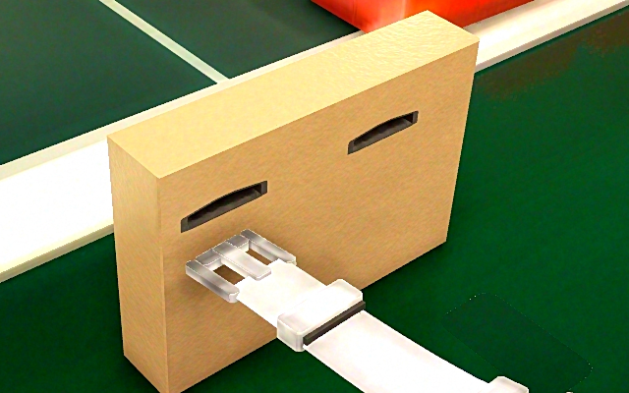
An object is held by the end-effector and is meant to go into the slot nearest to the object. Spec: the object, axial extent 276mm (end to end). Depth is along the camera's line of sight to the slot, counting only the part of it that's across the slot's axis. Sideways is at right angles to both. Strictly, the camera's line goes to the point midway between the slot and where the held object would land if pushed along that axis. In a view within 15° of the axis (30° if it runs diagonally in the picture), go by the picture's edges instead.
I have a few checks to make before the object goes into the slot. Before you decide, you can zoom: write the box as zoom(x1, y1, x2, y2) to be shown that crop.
zoom(60, 53, 400, 393)
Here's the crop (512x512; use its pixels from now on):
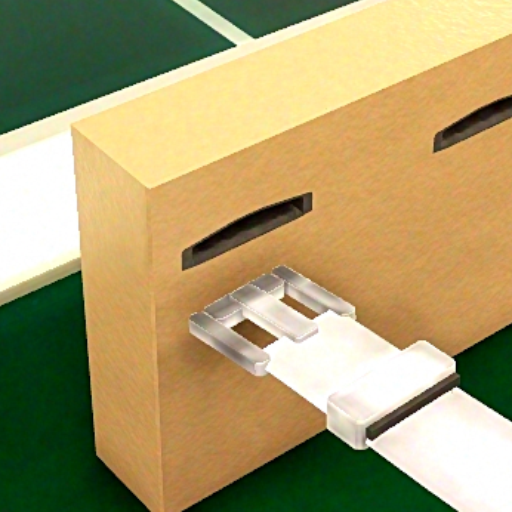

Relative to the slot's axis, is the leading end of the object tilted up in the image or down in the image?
down

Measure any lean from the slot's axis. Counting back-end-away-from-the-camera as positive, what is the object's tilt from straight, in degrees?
-4 degrees

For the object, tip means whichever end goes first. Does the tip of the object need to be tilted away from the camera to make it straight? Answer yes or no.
no

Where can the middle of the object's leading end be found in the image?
[234, 292]

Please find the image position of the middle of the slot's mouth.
[248, 227]

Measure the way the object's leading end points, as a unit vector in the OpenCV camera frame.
[-0.68, -0.39, 0.62]

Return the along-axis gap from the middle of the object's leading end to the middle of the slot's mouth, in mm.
3.5 mm

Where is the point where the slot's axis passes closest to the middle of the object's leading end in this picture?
[262, 238]

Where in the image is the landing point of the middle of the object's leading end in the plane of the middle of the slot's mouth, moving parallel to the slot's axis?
[221, 281]

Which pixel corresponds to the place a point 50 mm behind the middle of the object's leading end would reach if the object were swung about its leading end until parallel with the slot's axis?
[447, 473]
